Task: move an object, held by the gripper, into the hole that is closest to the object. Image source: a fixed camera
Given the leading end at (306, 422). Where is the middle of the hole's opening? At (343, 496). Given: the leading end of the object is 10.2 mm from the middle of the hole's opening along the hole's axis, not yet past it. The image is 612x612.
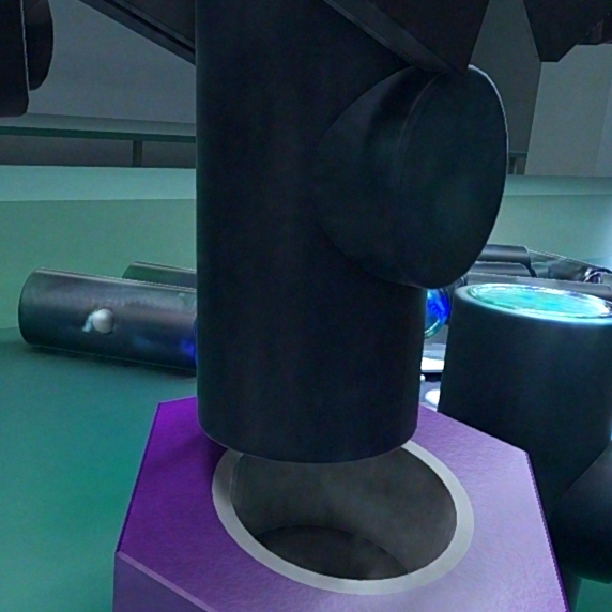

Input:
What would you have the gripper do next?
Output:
Tilt the object's rear end 7° right and 13° towards the camera, pivoting on its leading end. Move the object 10.7 mm right and 9.5 mm towards the camera. Then slide it straight in.
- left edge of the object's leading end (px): (199, 414)
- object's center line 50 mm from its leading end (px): (315, 190)
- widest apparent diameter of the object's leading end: 218 px
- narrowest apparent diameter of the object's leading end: 84 px
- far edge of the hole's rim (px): (353, 429)
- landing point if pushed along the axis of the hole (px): (300, 459)
